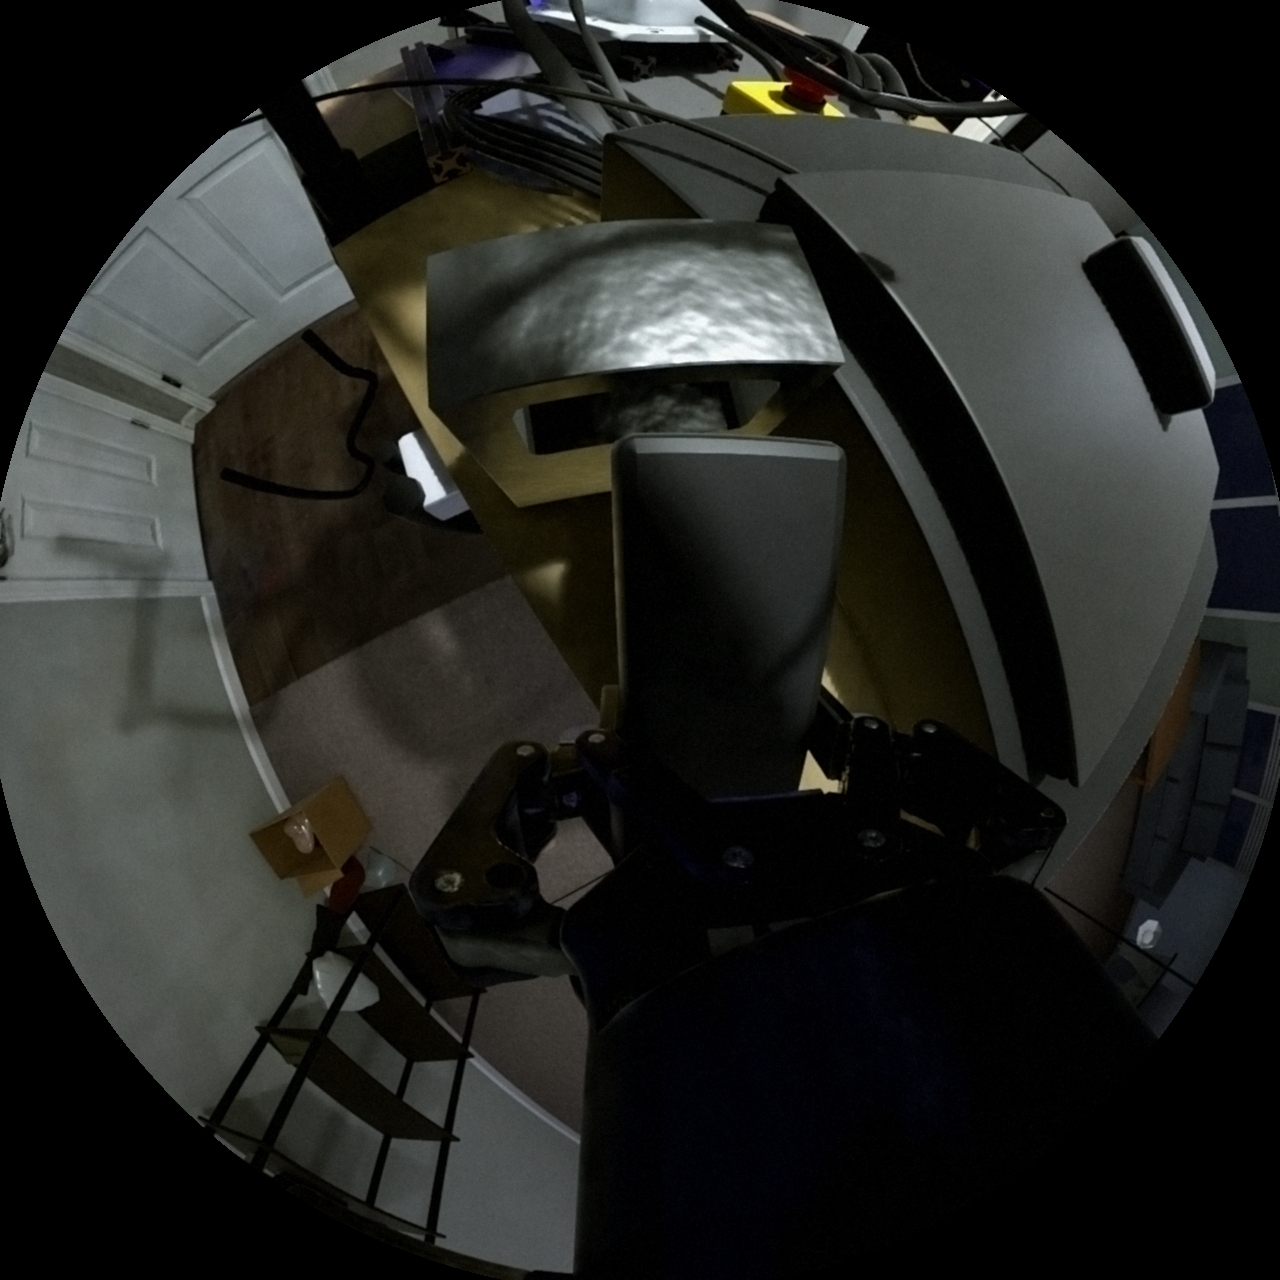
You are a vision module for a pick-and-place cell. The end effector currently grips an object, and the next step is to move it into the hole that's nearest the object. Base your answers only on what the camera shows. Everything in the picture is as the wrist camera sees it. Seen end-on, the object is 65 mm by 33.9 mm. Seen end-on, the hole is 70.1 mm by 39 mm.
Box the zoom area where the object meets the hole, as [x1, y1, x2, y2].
[380, 200, 1100, 920]
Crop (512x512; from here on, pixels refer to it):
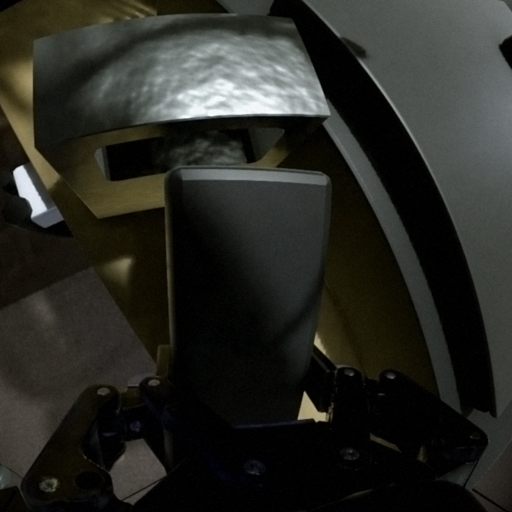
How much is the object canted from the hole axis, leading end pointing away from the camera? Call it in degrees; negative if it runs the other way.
-17
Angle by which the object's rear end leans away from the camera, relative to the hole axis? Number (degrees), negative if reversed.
17
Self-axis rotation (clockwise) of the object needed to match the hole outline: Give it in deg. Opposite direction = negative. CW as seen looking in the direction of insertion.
1
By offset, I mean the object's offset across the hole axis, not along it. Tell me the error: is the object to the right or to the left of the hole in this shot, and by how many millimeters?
To the right, 21.0 millimeters
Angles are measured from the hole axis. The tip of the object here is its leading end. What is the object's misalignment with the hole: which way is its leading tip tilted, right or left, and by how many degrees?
Right, 11 degrees
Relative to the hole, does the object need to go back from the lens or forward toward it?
Forward toward the lens, 6.1 mm.
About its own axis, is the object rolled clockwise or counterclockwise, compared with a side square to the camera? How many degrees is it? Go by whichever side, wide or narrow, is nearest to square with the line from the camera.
Clockwise, 16°
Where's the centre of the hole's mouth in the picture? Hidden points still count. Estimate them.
(189, 153)
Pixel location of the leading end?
(246, 167)
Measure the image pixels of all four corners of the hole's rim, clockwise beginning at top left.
(91, 148), (289, 127), (258, 163), (107, 183)
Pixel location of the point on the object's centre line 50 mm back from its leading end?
(243, 284)
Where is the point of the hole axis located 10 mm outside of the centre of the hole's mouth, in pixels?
(193, 176)
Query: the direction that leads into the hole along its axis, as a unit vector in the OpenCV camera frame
[-0.17, -0.98, -0.10]
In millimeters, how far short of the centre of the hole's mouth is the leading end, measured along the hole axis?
8.2 mm
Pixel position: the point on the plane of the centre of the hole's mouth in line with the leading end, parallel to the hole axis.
(241, 149)
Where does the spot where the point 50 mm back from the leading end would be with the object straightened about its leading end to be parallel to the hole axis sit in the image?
(269, 289)
